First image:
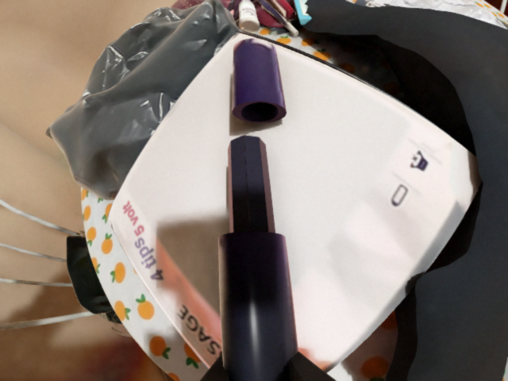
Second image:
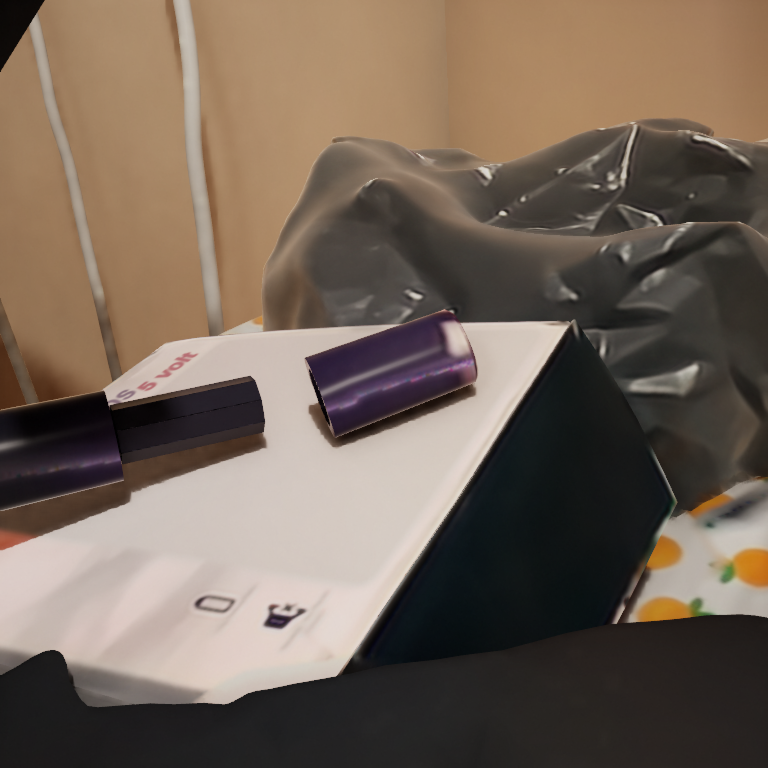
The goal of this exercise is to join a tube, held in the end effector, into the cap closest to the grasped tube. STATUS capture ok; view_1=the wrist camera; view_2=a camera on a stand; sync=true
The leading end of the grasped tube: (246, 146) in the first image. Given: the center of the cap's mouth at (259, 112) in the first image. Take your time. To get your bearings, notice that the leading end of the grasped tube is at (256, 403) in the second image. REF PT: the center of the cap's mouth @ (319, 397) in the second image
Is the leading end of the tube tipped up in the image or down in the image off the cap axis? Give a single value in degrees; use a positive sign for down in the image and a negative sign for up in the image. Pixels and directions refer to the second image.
+8

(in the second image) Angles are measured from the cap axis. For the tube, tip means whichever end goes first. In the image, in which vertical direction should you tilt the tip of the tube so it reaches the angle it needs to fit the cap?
Up

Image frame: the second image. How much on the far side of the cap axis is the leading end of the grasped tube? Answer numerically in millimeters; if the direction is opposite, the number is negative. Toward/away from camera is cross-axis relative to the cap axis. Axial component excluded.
+4.2

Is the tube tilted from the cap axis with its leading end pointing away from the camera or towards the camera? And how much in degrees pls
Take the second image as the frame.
10° away

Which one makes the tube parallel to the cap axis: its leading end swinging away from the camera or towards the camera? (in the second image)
Towards
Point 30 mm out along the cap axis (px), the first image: (264, 188)
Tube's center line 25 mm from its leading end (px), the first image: (250, 211)
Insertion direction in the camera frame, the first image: [-0.05, -0.97, 0.23]
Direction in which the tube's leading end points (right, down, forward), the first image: [-0.07, -0.90, 0.43]
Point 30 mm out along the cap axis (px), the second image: (197, 441)
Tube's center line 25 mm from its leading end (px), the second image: (151, 426)
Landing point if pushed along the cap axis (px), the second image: (313, 383)
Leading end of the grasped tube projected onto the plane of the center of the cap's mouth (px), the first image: (245, 113)
